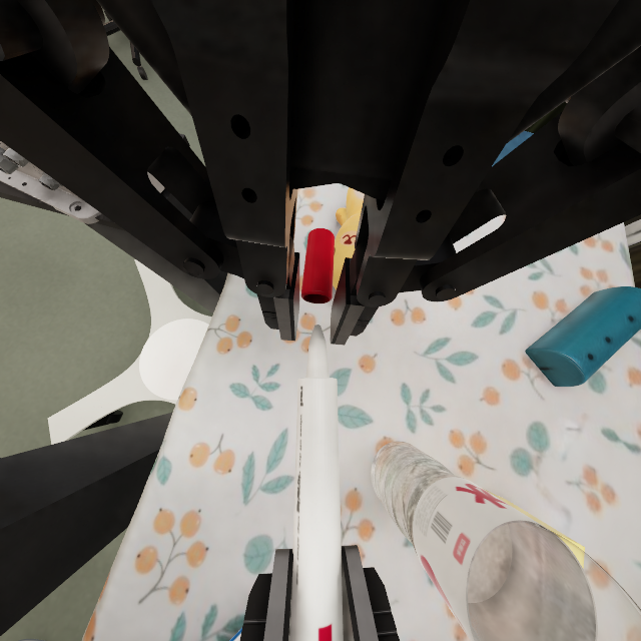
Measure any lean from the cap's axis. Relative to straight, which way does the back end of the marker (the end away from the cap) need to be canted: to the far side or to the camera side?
Far side
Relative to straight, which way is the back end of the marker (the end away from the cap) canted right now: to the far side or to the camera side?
Camera side
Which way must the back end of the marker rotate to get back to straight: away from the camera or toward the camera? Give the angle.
Away from the camera, 5°
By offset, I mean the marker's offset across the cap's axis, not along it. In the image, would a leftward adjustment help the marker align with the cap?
Yes
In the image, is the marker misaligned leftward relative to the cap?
No
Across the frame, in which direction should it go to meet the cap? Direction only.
left
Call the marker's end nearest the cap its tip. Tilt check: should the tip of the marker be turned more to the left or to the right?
right
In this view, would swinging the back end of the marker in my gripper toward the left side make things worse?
No
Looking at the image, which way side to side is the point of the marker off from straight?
Left
